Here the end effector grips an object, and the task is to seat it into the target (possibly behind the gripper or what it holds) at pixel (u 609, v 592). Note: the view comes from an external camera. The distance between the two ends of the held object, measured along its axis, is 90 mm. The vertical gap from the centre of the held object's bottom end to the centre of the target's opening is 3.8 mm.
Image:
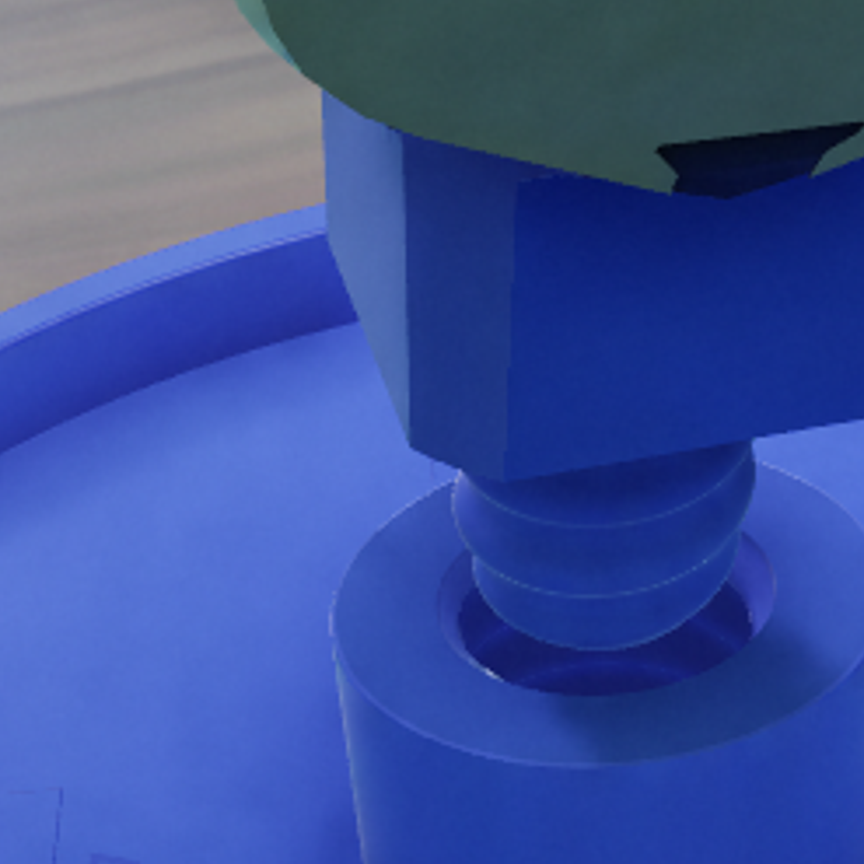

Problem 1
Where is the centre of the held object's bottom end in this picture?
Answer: [591, 584]
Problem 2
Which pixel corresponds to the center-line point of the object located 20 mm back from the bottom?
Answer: [603, 371]
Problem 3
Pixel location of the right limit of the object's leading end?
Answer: [708, 583]
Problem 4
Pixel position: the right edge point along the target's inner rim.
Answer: [777, 579]
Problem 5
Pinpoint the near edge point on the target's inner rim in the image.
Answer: [615, 693]
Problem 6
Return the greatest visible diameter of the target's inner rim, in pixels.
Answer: 330 px
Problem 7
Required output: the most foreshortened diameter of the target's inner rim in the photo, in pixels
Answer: 191 px
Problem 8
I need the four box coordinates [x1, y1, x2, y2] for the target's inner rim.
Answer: [445, 499, 775, 693]
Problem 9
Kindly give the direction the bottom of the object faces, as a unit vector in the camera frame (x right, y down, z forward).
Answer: [0.07, 0.68, 0.73]
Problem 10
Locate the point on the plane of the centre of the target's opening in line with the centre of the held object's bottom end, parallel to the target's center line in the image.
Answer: [593, 624]
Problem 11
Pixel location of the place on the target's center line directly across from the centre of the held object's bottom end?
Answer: [606, 552]
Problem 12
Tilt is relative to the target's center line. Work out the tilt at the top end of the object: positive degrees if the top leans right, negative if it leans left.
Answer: +5°
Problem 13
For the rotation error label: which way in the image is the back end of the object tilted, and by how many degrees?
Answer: Right, 5°
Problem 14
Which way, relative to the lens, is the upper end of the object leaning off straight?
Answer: Toward the lens
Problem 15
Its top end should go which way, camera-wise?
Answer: Away from the camera.
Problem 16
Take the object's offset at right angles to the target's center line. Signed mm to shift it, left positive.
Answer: -1.3 mm
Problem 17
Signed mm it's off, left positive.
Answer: 1.3 mm
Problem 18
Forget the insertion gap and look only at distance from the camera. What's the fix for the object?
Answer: Move it away from the camera.
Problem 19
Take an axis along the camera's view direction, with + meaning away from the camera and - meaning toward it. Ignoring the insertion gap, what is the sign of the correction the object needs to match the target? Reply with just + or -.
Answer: +
